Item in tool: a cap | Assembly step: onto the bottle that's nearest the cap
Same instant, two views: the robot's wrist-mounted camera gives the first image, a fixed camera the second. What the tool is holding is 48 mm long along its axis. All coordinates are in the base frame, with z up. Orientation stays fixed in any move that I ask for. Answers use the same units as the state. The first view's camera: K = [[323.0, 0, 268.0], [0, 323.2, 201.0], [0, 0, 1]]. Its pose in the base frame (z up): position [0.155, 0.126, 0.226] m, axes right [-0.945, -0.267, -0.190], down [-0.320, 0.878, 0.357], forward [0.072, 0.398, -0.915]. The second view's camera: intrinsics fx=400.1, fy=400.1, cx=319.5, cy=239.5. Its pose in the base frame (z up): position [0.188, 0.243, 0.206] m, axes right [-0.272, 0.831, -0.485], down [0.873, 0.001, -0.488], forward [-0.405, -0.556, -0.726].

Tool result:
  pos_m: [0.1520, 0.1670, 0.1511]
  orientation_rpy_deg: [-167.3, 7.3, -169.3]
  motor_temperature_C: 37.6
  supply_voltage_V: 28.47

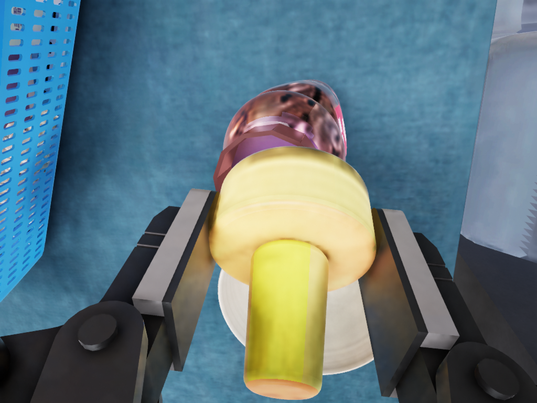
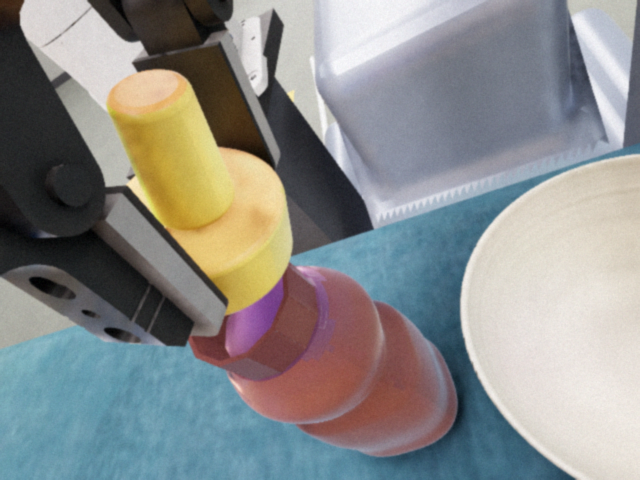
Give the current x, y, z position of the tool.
[0.1520, 0.1670, 0.1511]
